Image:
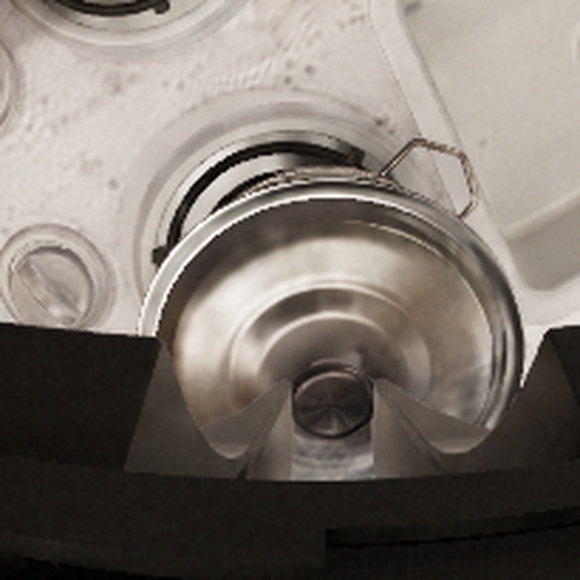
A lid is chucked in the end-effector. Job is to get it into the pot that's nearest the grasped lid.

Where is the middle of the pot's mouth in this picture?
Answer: (325, 299)
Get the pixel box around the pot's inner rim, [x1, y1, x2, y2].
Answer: [193, 171, 454, 413]
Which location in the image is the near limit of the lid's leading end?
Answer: (288, 180)
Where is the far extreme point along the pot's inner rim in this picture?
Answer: (351, 410)
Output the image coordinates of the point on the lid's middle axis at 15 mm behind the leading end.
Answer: (331, 392)
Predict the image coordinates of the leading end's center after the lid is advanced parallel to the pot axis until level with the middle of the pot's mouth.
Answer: (308, 261)
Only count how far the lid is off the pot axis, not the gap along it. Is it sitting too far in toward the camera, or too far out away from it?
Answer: Too far in toward the camera
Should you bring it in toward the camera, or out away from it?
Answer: Out away from it
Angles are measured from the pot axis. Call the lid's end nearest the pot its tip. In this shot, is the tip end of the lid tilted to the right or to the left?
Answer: It's tilted to the right.
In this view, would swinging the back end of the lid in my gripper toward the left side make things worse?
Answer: Yes
